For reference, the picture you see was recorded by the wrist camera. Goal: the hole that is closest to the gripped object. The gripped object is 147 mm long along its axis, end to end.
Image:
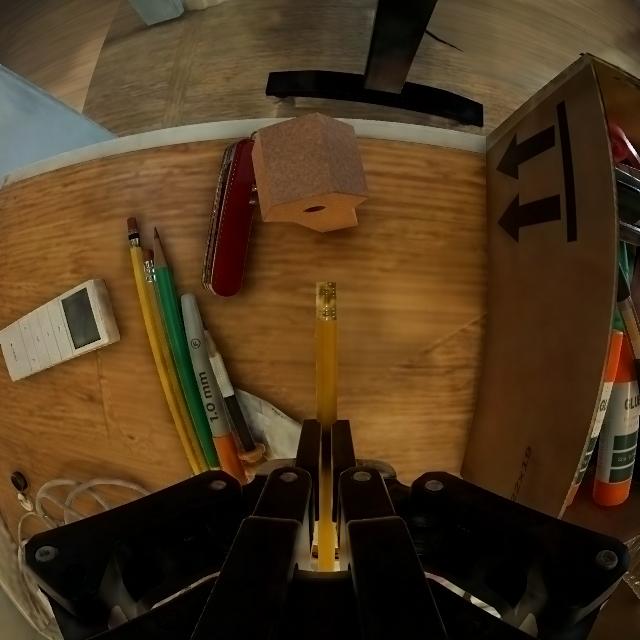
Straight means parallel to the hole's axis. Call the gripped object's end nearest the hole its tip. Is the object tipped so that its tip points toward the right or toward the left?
Its tip points toward the right.

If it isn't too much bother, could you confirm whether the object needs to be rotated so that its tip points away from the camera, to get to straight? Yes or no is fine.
No

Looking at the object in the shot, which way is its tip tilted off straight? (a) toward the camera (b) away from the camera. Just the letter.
b

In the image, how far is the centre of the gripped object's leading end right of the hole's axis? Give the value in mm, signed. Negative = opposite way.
-0.6

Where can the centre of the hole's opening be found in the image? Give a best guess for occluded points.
(314,209)

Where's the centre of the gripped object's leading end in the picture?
(326,282)

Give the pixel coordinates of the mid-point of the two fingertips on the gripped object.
(327,441)

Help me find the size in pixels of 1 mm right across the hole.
2.7

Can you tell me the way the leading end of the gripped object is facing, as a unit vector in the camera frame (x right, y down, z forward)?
[-0.01, -1.00, -0.09]

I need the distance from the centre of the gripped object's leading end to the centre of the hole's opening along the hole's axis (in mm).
27.7

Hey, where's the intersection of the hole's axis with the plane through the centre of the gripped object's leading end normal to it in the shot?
(328,281)

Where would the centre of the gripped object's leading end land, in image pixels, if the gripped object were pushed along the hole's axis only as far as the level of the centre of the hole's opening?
(312,207)
